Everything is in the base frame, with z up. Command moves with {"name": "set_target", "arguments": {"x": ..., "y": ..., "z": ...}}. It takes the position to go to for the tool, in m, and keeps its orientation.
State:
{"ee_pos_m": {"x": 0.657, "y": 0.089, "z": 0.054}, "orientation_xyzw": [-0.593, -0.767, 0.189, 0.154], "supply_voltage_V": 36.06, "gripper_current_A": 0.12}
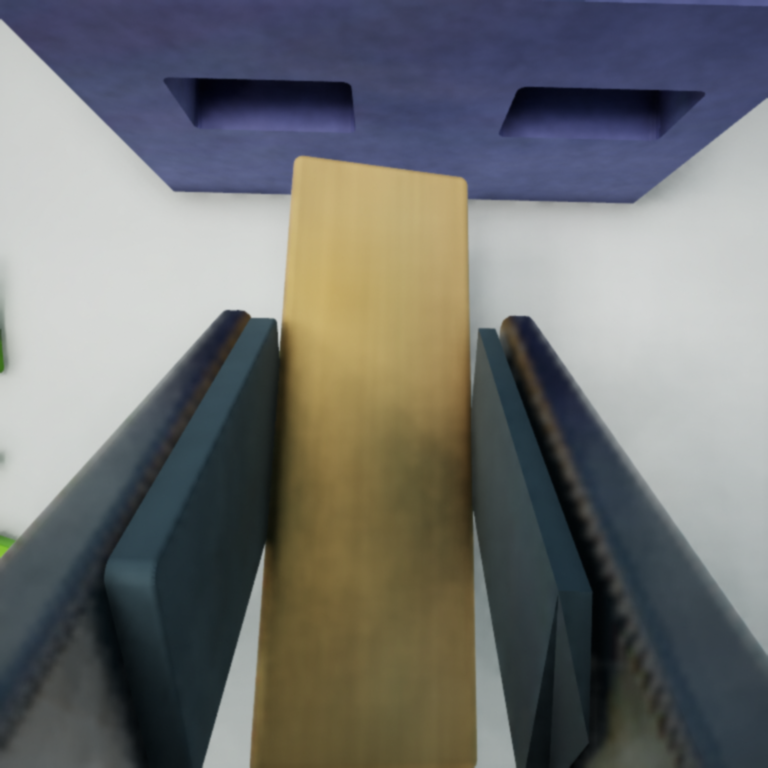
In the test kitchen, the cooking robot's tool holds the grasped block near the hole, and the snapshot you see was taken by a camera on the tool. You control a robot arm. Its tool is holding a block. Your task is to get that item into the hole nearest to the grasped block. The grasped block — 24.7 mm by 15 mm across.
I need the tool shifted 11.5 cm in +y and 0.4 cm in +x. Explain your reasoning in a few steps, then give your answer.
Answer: Now at {"x": 0.657, "y": 0.089, "z": 0.054}
Move by {"x": 0.004, "y": 0.115, "z": 0.000}
x: 0.657 + 0.004 = 0.661
y: 0.089 + 0.115 = 0.204
z: 0.054 + 0.000 = 0.054
Answer: {"name": "set_target", "arguments": {"x": 0.661, "y": 0.204, "z": 0.054}}
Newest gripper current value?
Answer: 0.12 A
